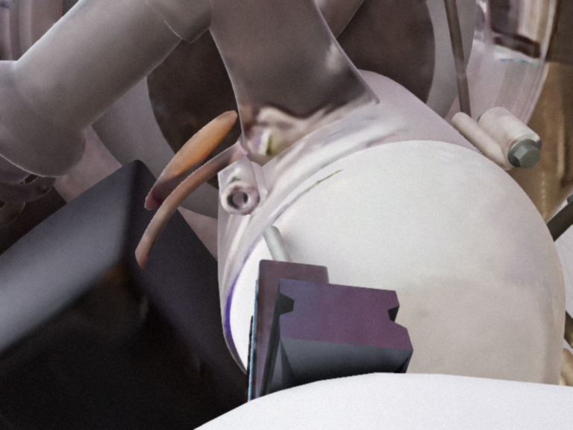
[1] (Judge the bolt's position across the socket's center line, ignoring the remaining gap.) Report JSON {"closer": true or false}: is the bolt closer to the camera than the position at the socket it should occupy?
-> {"closer": false}

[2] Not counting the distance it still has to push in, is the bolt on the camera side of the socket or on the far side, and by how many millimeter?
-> On the far side, 1.3 mm.

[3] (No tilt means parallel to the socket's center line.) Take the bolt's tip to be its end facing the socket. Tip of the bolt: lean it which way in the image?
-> Right

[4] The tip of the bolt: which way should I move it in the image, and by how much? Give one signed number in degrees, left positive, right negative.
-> -7°

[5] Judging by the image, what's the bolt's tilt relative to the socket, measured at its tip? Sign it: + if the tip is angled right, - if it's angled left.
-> -7°

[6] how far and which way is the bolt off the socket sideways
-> 8.5 mm right

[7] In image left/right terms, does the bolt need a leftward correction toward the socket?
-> Yes
